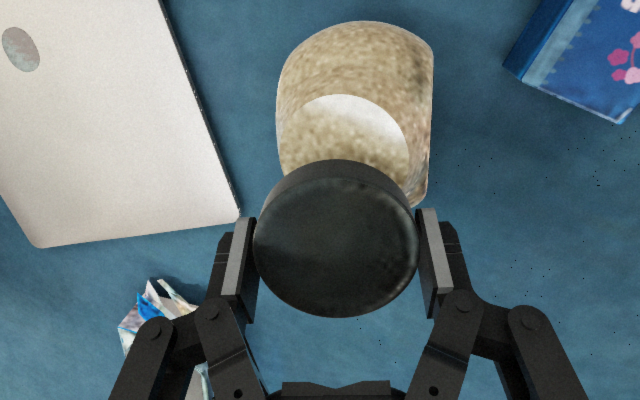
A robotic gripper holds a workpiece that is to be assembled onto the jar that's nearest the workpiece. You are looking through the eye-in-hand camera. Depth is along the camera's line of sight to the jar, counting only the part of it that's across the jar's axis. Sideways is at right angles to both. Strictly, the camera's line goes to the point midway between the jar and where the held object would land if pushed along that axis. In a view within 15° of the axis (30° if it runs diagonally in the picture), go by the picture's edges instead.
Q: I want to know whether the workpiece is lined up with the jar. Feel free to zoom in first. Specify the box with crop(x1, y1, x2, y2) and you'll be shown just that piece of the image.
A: crop(160, 50, 510, 400)
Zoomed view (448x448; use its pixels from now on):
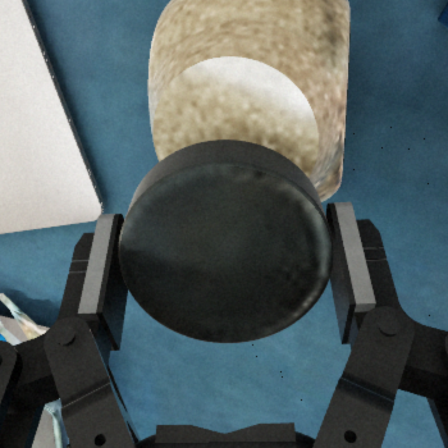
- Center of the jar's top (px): x=232, y=141
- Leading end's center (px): x=225, y=230
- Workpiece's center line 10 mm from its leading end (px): x=225, y=247
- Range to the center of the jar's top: 16.6 cm
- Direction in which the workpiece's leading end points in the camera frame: [0.05, -0.45, 0.89]
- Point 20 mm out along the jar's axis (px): x=219, y=166
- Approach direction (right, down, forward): [0.24, -0.44, 0.86]
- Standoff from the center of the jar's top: 8 mm
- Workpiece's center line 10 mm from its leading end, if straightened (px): x=219, y=246
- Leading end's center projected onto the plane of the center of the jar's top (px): x=230, y=219
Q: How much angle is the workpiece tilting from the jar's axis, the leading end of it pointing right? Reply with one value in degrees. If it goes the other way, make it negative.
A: -10
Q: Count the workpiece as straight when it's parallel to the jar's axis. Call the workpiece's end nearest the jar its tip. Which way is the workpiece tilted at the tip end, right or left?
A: Left
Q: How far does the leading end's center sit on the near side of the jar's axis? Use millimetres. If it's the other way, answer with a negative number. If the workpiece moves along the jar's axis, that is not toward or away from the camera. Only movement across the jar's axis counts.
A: -27
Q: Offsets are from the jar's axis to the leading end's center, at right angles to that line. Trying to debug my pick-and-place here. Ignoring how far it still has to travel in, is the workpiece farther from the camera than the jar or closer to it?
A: Farther
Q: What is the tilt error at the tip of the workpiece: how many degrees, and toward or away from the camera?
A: 4° away from the camera
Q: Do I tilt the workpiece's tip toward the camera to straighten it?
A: Yes.
